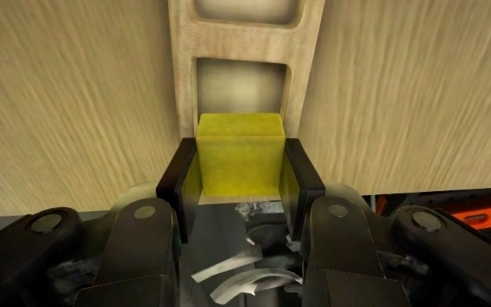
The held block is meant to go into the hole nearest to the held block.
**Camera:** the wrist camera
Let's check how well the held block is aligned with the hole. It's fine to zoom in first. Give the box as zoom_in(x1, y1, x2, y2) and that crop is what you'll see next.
zoom_in(90, 0, 330, 240)
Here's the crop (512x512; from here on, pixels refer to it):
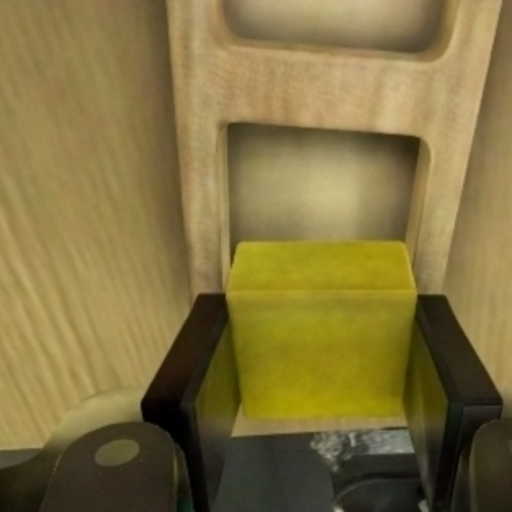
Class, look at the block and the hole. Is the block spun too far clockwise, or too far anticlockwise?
anticlockwise
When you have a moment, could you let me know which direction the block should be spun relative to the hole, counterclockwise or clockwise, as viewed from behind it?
Clockwise
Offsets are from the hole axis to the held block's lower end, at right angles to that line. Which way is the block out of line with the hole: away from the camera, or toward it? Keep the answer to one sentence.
It is out of line away from the camera.
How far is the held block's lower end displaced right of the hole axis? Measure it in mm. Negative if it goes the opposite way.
0.2
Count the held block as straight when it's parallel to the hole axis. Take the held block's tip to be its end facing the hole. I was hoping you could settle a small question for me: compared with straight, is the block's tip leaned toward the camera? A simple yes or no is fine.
Yes
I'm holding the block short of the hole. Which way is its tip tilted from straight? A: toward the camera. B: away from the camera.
A
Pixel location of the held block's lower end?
x=321, y=305
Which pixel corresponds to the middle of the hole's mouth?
x=320, y=229
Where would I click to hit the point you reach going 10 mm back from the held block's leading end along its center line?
x=322, y=336
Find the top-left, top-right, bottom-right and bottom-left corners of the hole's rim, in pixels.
x=215, y=119, x=437, y=137, x=404, y=317, x=222, y=306
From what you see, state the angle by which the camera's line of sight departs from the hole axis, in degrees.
23°
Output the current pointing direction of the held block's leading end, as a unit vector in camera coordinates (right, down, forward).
[-0.02, -0.63, 0.78]
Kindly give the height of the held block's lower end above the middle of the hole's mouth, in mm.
6.2 mm
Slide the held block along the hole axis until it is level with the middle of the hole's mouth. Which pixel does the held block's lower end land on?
x=321, y=290
